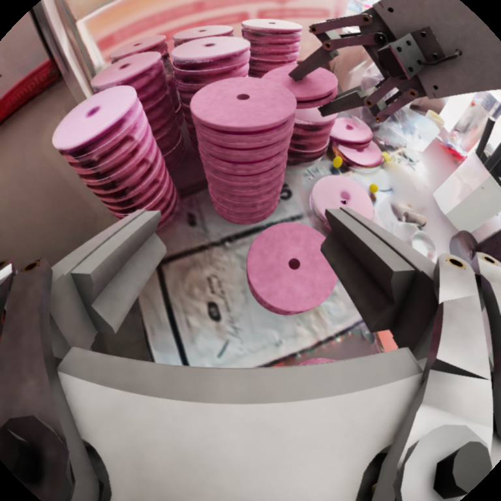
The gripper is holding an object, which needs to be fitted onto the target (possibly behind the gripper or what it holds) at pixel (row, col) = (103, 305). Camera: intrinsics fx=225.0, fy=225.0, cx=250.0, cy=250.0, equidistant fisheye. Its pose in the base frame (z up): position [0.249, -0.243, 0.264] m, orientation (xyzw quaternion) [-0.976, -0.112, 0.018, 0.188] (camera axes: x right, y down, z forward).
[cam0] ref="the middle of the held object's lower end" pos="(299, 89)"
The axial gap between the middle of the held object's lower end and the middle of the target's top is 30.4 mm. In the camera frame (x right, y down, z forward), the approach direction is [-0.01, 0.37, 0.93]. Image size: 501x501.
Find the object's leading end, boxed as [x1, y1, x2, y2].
[262, 74, 337, 109]

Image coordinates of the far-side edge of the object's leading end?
(302, 74)

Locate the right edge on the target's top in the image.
(338, 111)

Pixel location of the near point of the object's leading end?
(295, 109)

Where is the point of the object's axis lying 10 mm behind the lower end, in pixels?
(298, 82)

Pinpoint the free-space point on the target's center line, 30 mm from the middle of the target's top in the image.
(309, 84)

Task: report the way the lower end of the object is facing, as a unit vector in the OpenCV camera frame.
[0.22, 0.34, 0.91]

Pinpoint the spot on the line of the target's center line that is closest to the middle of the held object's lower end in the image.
(309, 84)

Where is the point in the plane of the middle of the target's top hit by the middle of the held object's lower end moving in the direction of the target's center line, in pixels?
(295, 109)

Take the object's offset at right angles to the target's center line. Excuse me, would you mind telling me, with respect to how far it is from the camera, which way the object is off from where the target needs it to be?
Too near the camera

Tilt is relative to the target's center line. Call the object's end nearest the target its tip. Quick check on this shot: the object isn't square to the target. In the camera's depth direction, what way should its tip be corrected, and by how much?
Toward the camera, 4°

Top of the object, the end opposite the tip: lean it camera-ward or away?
Away

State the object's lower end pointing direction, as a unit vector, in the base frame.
[0.21, 0.07, -0.97]

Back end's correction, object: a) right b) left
a

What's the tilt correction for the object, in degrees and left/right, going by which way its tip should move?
12° left

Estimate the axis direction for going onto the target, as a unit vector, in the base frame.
[0.00, 0.00, -1.00]
